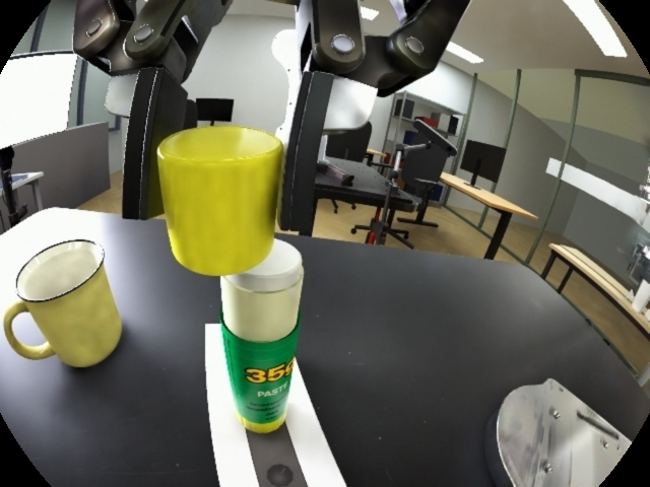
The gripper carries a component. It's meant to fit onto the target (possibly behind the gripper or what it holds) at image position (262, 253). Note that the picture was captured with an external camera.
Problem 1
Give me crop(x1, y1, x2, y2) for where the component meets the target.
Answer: crop(100, 80, 350, 330)
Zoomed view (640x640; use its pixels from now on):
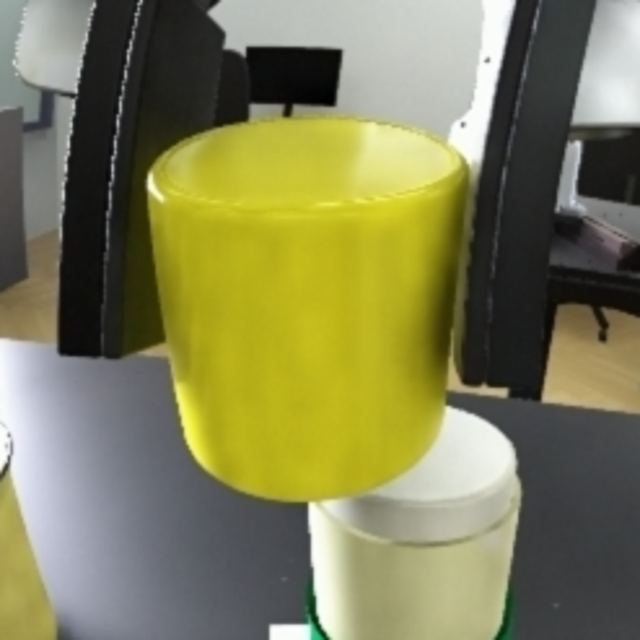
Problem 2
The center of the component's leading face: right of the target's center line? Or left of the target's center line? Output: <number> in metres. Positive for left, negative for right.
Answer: 0.0124
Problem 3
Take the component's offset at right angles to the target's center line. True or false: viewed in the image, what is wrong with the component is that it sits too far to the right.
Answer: False
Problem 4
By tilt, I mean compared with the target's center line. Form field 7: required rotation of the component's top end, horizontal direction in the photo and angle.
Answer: Right, 1.7°
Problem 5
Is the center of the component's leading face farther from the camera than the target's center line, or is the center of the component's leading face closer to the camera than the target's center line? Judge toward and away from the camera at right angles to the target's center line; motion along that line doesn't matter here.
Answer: closer
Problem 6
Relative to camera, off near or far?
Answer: Near
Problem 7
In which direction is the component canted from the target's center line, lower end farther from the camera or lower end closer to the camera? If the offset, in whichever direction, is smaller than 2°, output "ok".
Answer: farther
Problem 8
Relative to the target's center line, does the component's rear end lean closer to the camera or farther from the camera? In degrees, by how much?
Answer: closer, 11.7°
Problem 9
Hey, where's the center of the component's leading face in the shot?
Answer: (313,404)
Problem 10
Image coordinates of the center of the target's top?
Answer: (417,444)
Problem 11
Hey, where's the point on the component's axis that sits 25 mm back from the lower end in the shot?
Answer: (308,191)
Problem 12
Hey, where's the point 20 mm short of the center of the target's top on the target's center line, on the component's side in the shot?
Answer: (430,284)
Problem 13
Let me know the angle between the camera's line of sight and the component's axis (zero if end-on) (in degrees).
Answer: 51.8°
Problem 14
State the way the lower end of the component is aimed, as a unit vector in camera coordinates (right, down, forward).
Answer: [-0.20, 0.77, 0.61]
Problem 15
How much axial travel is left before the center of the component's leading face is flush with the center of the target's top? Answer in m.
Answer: 0.0058 m
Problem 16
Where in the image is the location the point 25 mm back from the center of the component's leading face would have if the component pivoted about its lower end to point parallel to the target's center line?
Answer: (321,179)
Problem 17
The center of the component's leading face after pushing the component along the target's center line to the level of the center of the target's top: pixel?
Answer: (314,448)
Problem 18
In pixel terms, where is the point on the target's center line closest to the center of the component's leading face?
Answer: (420,402)
